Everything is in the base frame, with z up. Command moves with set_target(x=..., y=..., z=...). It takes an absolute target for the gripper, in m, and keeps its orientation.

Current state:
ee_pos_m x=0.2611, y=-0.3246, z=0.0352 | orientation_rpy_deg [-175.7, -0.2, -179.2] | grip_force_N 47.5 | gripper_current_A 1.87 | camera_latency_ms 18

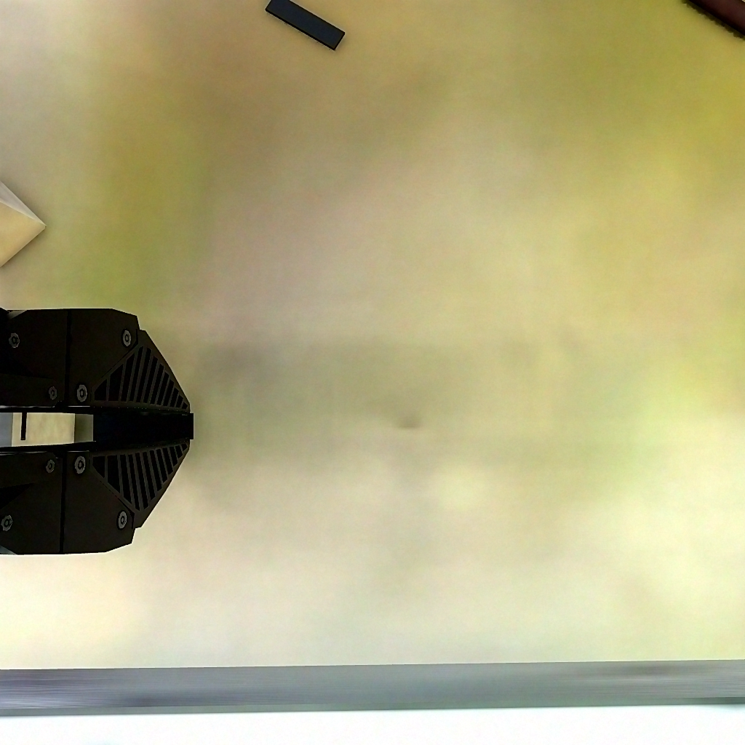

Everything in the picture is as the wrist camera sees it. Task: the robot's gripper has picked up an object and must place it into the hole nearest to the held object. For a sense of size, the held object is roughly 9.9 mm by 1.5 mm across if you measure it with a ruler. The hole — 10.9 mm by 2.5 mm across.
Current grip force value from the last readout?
47.5 N

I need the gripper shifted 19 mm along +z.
set_target(x=0.2611, y=-0.3246, z=0.0542)
